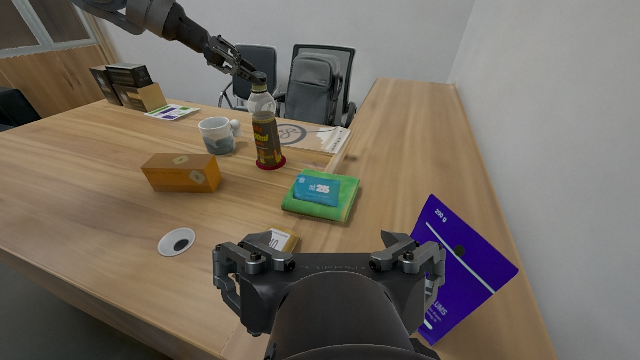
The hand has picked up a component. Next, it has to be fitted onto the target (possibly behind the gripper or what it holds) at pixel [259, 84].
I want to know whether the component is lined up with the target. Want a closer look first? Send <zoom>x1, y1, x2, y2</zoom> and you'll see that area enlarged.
<zoom>210, 40, 310, 140</zoom>
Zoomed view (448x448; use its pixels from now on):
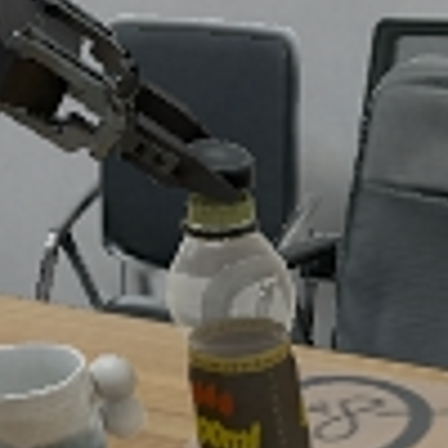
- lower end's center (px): (216, 178)
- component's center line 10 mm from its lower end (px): (216, 159)
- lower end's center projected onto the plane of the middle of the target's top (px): (219, 197)
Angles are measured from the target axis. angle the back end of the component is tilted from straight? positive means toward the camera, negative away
+8.0°
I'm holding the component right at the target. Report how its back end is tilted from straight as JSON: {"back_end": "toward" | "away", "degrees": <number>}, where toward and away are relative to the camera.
{"back_end": "toward", "degrees": 8.0}
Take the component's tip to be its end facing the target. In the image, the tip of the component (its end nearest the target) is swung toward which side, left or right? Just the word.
left
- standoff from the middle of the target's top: 10.1 mm
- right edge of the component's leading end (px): (255, 180)
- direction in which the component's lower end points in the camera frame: [-0.15, 0.69, 0.71]
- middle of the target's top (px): (219, 197)
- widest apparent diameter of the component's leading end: 79 px
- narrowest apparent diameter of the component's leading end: 32 px
